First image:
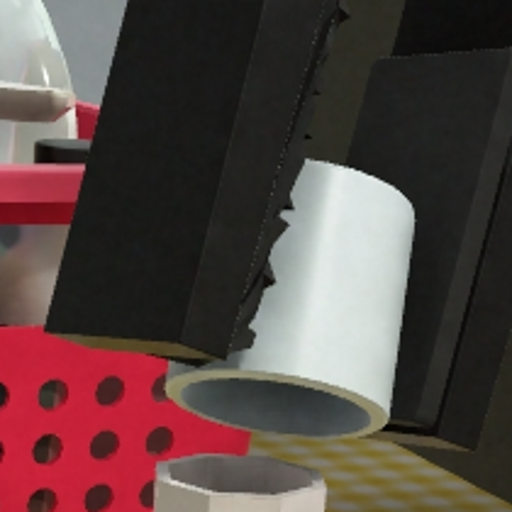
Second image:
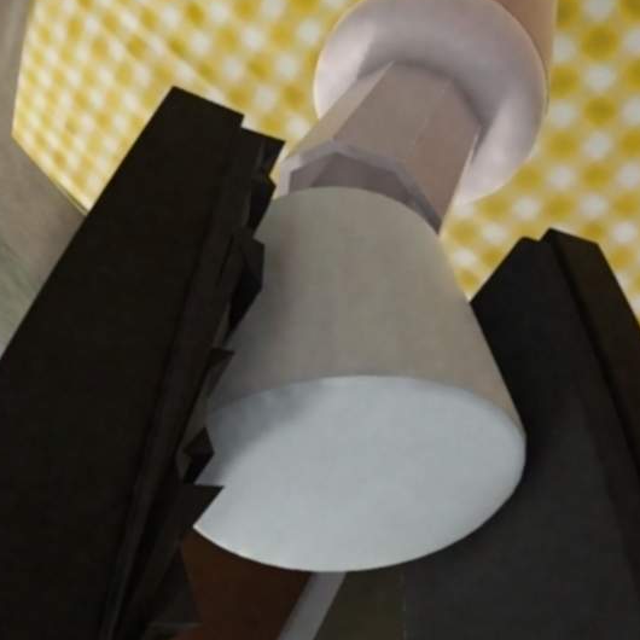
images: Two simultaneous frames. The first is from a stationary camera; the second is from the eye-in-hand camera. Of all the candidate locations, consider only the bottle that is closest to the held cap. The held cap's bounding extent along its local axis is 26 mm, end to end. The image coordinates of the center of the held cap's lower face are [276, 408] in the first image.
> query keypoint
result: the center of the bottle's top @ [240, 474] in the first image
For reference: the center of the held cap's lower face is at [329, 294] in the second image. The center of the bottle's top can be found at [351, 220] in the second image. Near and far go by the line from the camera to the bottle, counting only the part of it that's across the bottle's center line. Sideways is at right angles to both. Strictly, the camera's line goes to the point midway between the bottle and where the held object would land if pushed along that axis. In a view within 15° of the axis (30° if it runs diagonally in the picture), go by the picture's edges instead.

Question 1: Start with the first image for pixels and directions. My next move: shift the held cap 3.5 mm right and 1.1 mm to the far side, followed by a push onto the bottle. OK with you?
No. That move goes the wrong way. Tilt the held cap's rear end 4.0° left and 27.7° to the near side, pivoting on its leading end. Shift the held cap 3.5 mm left and 1.1 mm to the far side. Then guide it straight on.
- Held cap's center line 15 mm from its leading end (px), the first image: [294, 284]
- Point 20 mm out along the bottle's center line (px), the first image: [253, 304]
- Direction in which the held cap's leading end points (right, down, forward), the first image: [-0.12, 0.96, -0.26]
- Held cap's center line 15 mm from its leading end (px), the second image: [339, 395]
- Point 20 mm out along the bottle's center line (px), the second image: [269, 349]
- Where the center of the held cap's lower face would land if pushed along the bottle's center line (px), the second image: [358, 245]
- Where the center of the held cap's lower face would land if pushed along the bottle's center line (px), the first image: [270, 479]
